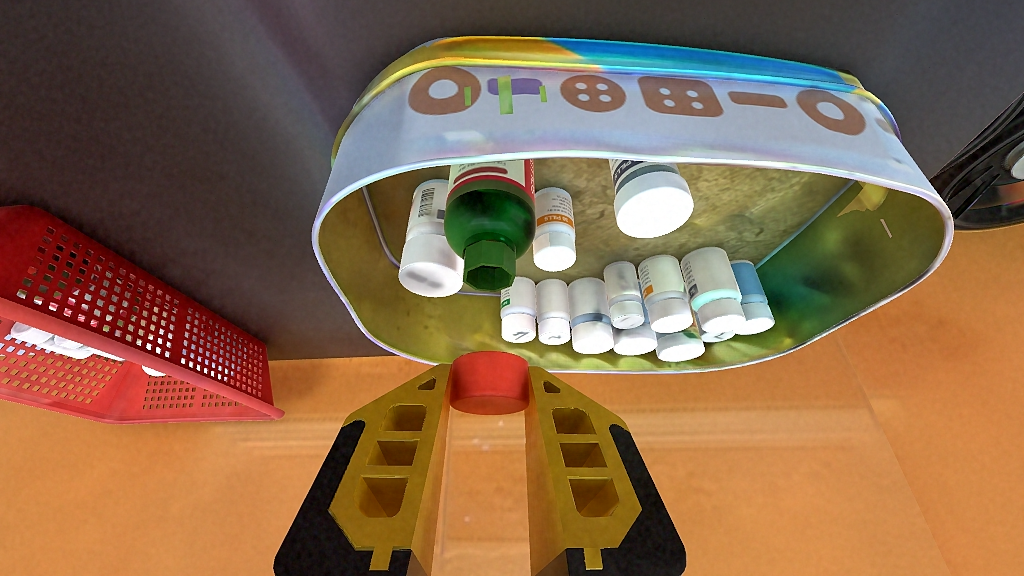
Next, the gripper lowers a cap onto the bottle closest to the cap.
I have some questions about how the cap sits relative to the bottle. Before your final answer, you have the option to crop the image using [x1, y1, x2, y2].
[380, 230, 640, 490]
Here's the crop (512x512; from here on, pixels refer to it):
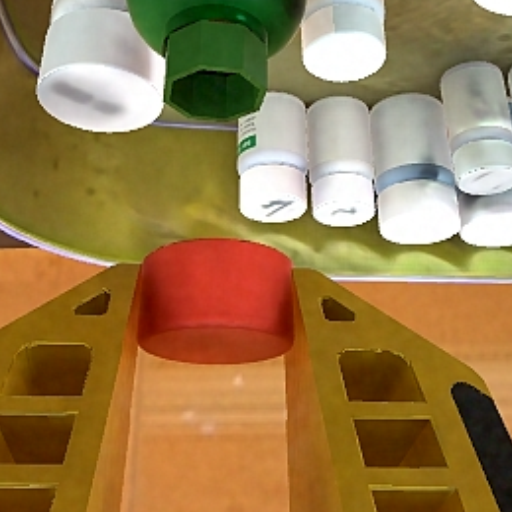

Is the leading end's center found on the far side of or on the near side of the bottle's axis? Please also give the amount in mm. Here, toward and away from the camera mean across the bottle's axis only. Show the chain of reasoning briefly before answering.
Leading end at (218, 265), bottle at (214, 95)
Gap along the axis ≈ 36.5 mm
Pushed straight on, it lands at (223, 96)
Its miss has a component of 0.3 px to the far side
Scale that way ≈ 2.62 px/mm
Offset = 0.3 / 2.62 = 0.1 mm
So: far side, 0.1 mm

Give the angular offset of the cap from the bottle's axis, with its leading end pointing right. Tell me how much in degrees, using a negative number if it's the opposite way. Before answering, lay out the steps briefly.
Leading end at (218, 265)
10 mm back along its center line: (216, 320)
If it were straight, that would be at (216, 320)
The difference has a component of 0.2 px right
At about 5.74 px/mm, that's 0.2 / 5.74 = 0.0 mm
Its rear end leans asin(0.0 / 10) = 0° that way
So: 0

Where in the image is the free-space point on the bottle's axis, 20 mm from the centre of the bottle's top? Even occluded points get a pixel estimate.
(211, 183)

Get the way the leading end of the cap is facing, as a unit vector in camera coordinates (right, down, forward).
[0.00, -0.85, 0.52]
